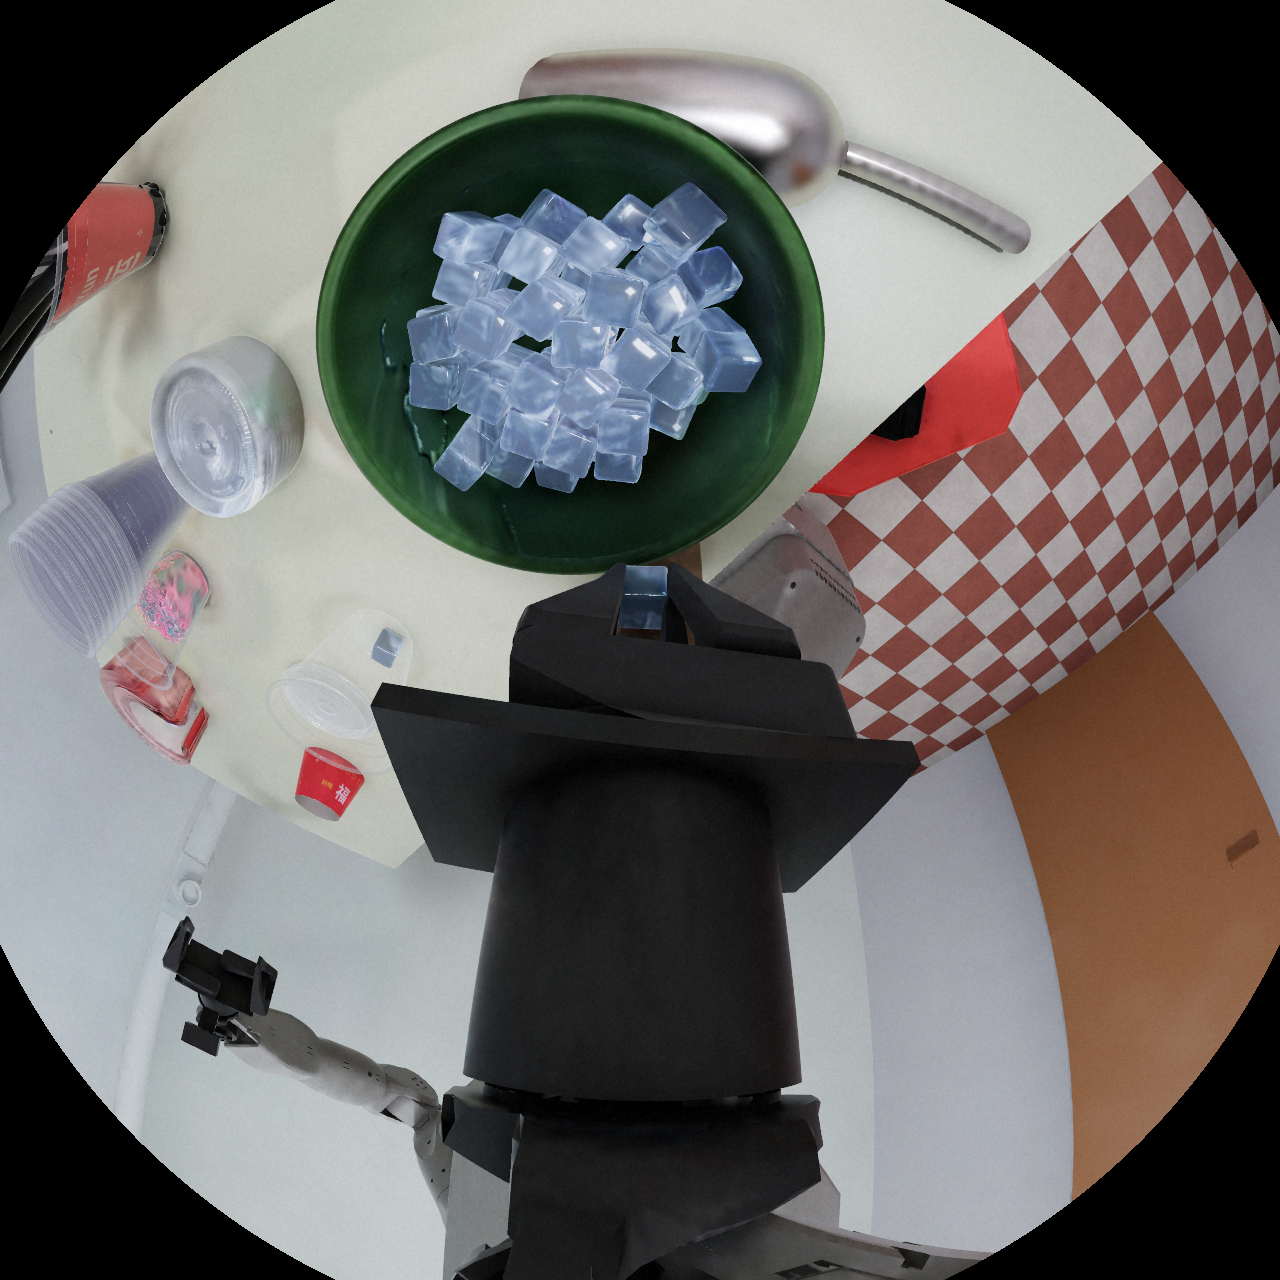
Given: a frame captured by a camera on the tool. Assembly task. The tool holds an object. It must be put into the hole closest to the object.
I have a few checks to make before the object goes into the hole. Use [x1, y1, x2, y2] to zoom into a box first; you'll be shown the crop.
[580, 560, 680, 660]
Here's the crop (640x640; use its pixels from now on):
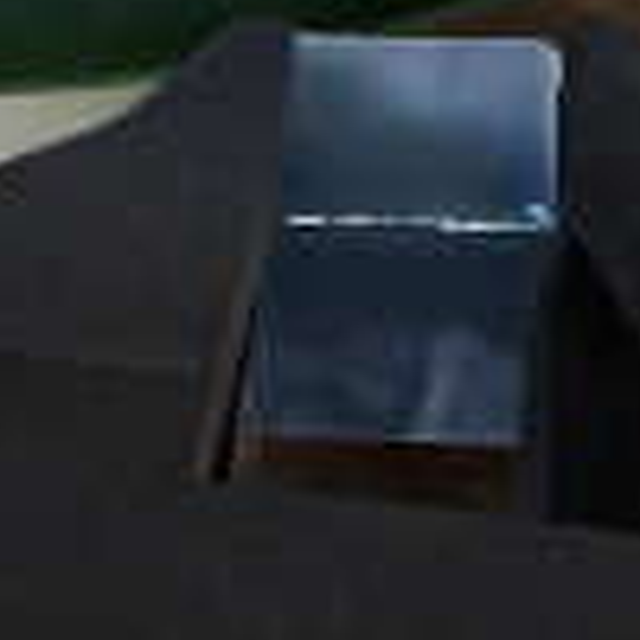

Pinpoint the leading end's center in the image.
(407, 345)

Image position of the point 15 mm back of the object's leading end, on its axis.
(408, 161)

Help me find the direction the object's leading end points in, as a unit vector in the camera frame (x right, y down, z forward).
[0.00, 0.66, 0.75]

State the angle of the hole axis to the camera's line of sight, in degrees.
48.6°

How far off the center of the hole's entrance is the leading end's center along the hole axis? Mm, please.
2.0 mm

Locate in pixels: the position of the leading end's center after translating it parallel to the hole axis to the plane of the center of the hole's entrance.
(406, 370)

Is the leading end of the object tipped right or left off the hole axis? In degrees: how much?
Right, 1.5°

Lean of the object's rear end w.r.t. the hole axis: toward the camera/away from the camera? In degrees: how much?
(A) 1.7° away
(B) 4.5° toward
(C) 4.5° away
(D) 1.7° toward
B

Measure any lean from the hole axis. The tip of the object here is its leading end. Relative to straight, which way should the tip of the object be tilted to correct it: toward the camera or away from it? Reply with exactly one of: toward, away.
toward
